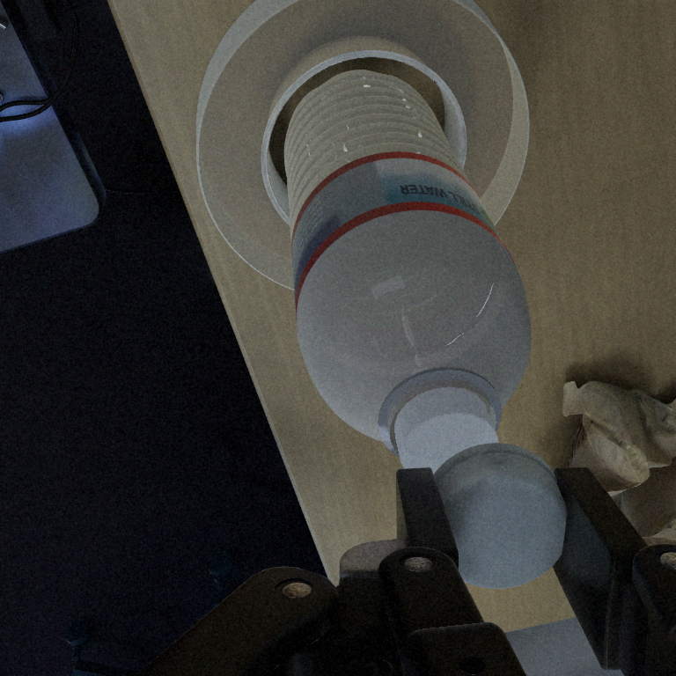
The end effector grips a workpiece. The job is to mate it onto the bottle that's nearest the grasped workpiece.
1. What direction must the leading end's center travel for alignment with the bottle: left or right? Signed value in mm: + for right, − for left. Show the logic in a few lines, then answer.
Leading end at (491, 502), bottle at (449, 451)
Gap along the axis ≈ 15.9 mm
Pushed straight on, it lands at (474, 450)
Its miss has a component of 24.4 px right
Scale that way ≈ 4.5 px/mm
Offset = 24.4 / 4.5 = 5.4 mm
Answer: -5.4

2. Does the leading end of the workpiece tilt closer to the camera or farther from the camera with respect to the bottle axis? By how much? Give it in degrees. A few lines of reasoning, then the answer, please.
If it were straight, the workpiece would be seen about 48° from end-on
It's seen about 34° from end-on
Its tail end leans 48 - 34 = 14° closer to the camera, so its leading end points farther from the camera
Answer: Farther, 14 degrees

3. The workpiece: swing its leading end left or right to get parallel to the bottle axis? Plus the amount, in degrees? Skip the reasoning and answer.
Left, 1 degree

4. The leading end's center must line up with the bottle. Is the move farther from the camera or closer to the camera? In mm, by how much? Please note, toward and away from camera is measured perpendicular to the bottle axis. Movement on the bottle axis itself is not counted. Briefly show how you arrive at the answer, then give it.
Leading end at (491, 502), bottle at (449, 451)
Gap along the axis ≈ 15.9 mm
Pushed straight on, it lands at (474, 450)
Its miss has a component of 5.6 px farther from the camera
Scale that way ≈ 3.25 px/mm
Offset = 5.6 / 3.25 = 1.7 mm
Answer: Closer, 1.7 mm

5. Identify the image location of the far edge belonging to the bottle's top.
(460, 485)

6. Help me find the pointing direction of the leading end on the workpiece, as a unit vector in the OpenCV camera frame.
[0.00, -0.36, 0.93]

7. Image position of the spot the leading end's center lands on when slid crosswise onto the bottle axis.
(464, 503)

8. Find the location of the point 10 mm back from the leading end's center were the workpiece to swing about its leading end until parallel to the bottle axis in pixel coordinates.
(503, 539)

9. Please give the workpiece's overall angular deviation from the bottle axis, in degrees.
14 degrees
